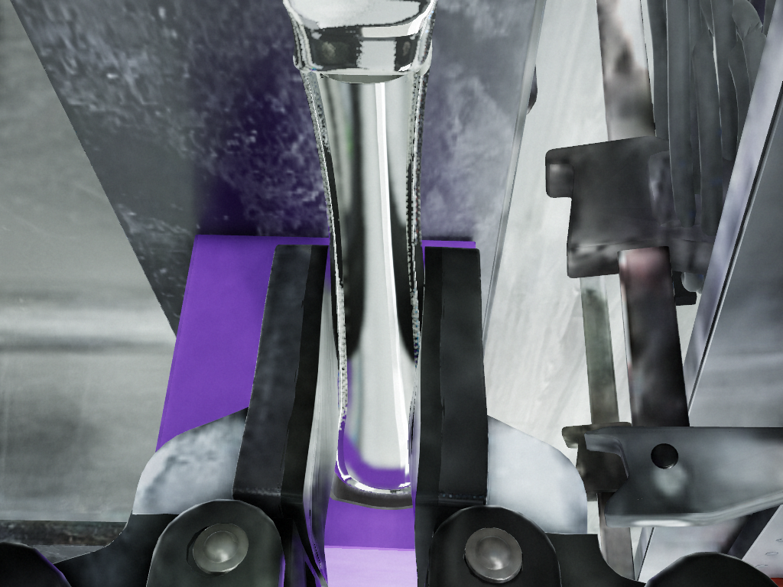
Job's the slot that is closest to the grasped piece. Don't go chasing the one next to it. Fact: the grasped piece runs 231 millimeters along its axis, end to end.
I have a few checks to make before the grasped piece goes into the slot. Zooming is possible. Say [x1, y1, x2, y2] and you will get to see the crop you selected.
[230, 300, 490, 560]
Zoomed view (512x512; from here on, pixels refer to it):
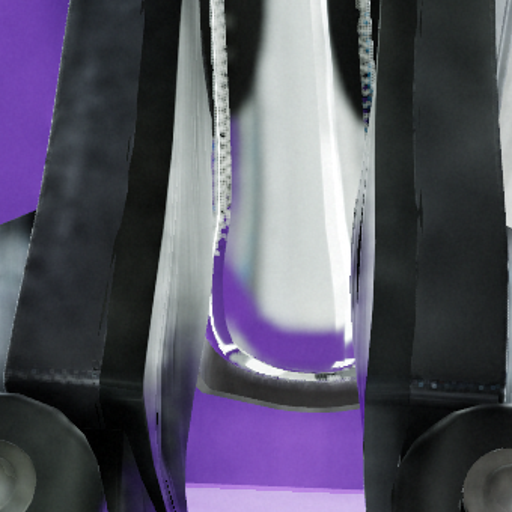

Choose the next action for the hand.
It's lined up and straight, so slide it straight in.
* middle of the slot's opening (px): [311, 351]
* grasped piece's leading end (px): [312, 346]
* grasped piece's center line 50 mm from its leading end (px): [300, 110]
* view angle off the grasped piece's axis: 20°
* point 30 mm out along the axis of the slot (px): [301, 238]
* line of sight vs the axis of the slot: 18°
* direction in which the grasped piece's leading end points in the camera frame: [0.01, 0.52, 0.86]
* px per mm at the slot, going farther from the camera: 9.9
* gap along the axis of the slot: 1.9 mm
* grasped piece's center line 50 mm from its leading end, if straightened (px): [292, 126]
